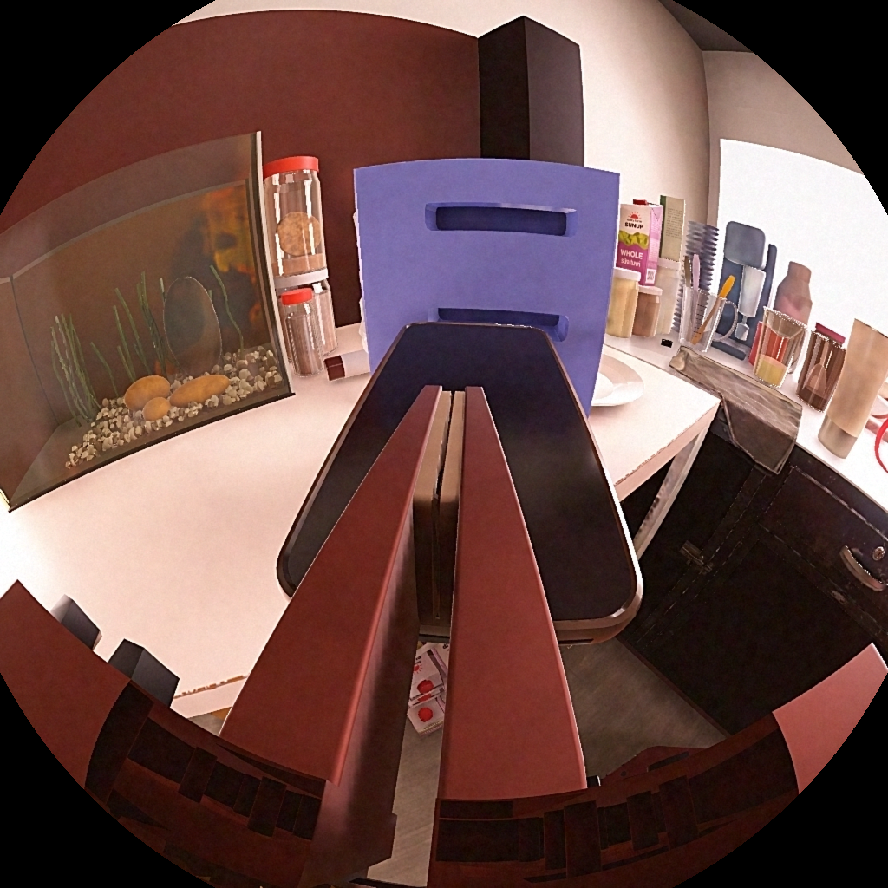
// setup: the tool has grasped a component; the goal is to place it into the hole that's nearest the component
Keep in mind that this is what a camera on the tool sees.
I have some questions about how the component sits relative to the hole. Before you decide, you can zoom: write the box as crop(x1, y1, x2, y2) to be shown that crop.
crop(200, 220, 570, 590)
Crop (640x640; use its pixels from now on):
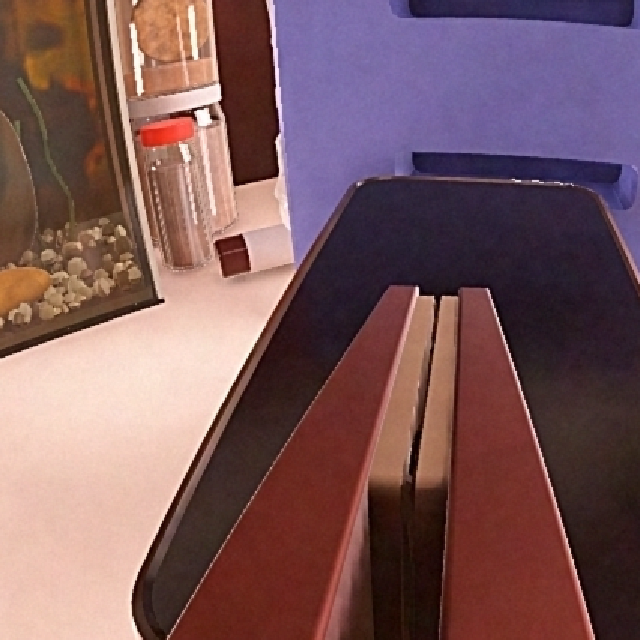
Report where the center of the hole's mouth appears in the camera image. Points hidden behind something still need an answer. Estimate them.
[516, 178]
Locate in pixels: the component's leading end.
[475, 190]
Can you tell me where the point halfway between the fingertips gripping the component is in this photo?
[436, 380]
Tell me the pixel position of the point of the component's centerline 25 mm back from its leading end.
[474, 221]
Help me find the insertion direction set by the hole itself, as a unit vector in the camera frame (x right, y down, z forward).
[0.15, -0.57, 0.81]
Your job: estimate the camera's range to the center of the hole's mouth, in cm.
20.0 cm
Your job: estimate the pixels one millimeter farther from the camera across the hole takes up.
2.9
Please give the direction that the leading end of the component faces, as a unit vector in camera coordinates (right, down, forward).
[0.09, -0.61, 0.78]
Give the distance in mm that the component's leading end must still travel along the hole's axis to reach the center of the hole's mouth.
Hard to tell from nearly end-on: probably 13 to 34 mm. A side view would settle it.
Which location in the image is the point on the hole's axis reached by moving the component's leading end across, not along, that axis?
[515, 192]
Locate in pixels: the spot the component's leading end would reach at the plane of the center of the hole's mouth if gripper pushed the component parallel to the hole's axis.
[479, 177]
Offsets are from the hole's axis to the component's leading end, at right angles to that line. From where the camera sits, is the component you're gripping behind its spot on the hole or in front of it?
Behind
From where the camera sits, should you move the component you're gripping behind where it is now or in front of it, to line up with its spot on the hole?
In front
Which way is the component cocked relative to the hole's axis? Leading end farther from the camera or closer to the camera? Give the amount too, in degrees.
2 degrees closer
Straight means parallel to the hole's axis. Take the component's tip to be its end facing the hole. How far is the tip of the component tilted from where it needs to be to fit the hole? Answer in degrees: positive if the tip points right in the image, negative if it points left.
-4°
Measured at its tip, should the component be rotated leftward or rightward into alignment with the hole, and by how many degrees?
Rightward, 4°
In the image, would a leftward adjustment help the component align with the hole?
No
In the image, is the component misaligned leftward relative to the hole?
Yes
